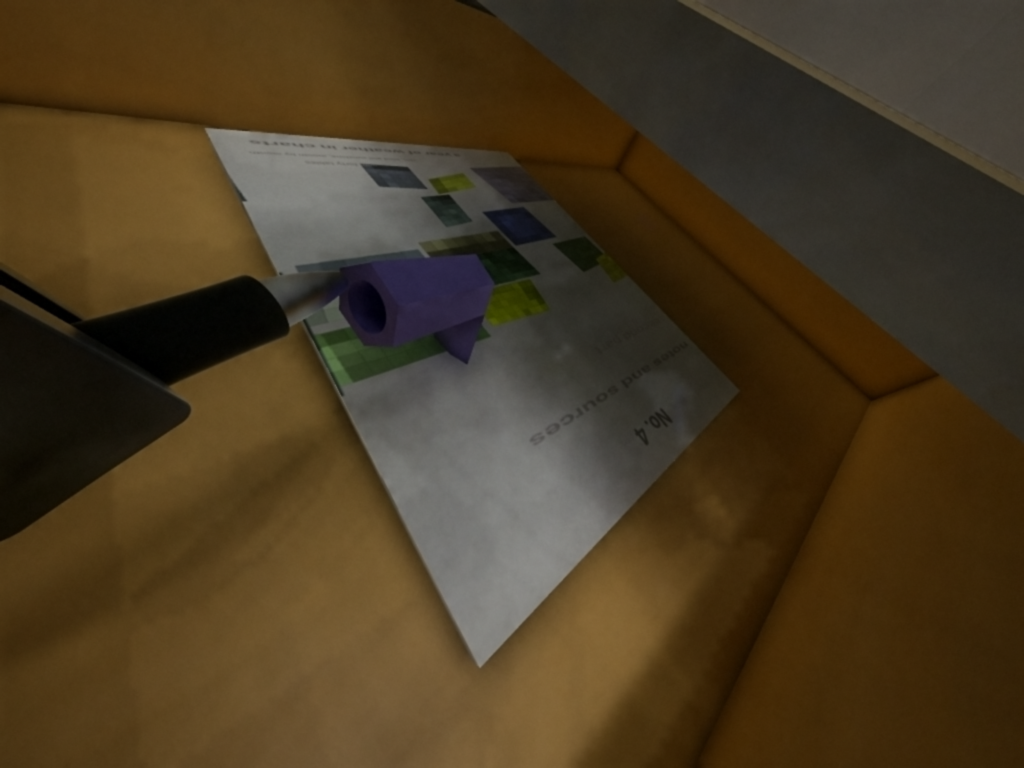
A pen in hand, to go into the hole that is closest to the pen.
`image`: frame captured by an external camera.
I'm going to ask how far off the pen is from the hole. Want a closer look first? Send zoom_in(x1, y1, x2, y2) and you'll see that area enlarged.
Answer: zoom_in(10, 0, 490, 480)
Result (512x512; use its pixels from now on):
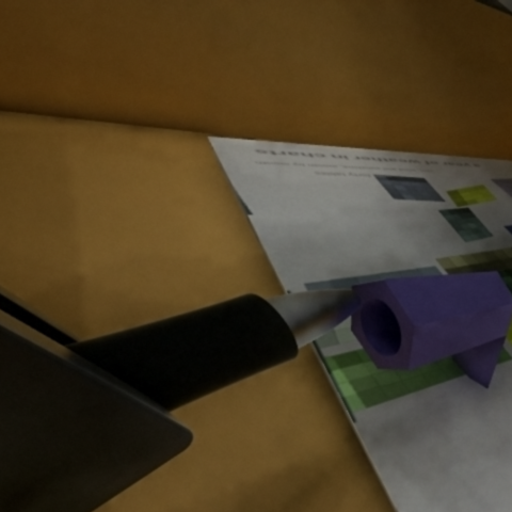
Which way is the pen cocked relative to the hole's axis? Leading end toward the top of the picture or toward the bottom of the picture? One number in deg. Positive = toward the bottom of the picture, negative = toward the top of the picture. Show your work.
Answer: Leading end at x=355, y=298
30 mm back along its center line: x=180, y=360
If it were straight, that would be at x=154, y=321
The difference has a component of 45.8 px toward the bottom of the picture
At about 8.1 px/mm, that's 45.8 / 8.1 = 5.7 mm
Its back end leans asin(5.7 / 30) = 11° that way, so its leading end points toward the top of the picture
So: -11
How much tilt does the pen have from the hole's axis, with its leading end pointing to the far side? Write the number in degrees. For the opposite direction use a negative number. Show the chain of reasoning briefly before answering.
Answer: If it were straight, the pen would be seen about 56° from end-on
It's seen about 58° from end-on
Its back end leans 58 - 56 = 2° to the far side, so its leading end points to the near side
So: -2
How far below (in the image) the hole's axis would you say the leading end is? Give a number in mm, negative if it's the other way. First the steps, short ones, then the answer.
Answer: Leading end at x=355, y=298, hole at x=380, y=328
Gap along the axis ≈ 3.3 mm
Pushed straight in, it lands at x=369, y=296
Its miss has a component of 33.6 px toward the top of the picture
Scale that way ≈ 4.85 px/mm
Offset = 33.6 / 4.85 = 6.9 mm
So: -6.9
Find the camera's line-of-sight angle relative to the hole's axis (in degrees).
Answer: 54
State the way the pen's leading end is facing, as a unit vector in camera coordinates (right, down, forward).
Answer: [0.46, -0.55, 0.70]
